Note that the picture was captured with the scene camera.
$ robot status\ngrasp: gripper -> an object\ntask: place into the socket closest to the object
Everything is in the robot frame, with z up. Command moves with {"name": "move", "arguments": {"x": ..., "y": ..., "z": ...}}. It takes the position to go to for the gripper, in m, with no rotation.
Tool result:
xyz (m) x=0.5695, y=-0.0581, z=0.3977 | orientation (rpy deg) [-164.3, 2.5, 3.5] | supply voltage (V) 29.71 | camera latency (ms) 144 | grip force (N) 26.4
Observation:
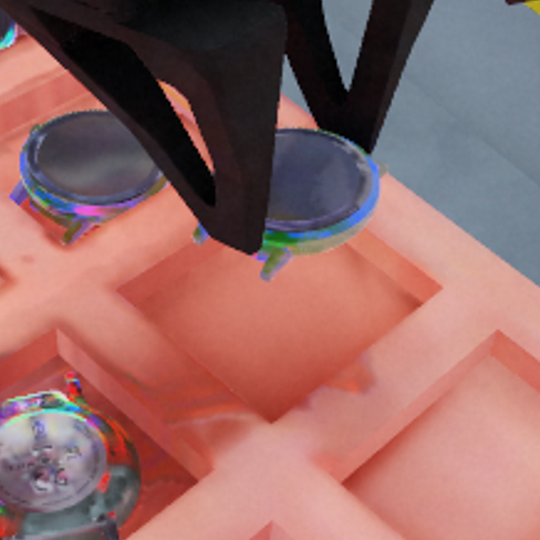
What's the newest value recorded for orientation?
[-164.3, 2.5, 3.5]

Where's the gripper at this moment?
x=0.5695, y=-0.0581, z=0.3977

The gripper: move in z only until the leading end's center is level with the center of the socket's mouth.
{"name": "move", "arguments": {"x": 0.5695, "y": -0.0581, "z": 0.3659}}

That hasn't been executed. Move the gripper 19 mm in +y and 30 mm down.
{"name": "move", "arguments": {"x": 0.5695, "y": -0.0391, "z": 0.3677}}
